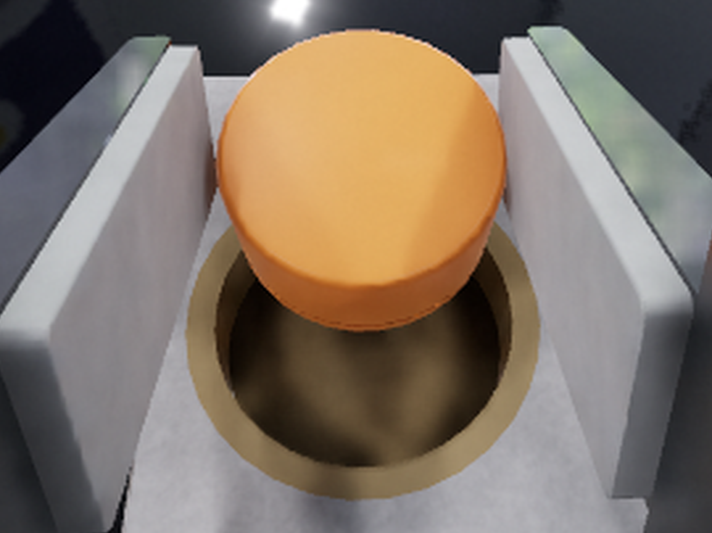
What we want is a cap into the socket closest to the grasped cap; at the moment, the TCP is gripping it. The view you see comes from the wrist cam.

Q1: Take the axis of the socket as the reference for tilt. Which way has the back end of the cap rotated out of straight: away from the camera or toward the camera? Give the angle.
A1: Toward the camera, 8°
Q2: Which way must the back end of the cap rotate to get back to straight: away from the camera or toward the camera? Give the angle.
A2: Away from the camera, 8°
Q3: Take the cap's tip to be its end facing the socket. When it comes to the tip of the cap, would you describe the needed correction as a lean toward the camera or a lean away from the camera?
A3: Toward
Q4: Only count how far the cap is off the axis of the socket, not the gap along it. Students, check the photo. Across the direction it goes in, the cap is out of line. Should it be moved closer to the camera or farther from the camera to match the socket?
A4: Closer
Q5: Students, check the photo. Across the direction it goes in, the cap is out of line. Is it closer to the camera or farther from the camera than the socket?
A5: Farther
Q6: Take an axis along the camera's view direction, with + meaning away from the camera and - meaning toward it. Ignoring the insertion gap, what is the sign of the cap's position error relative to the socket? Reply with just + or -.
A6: +
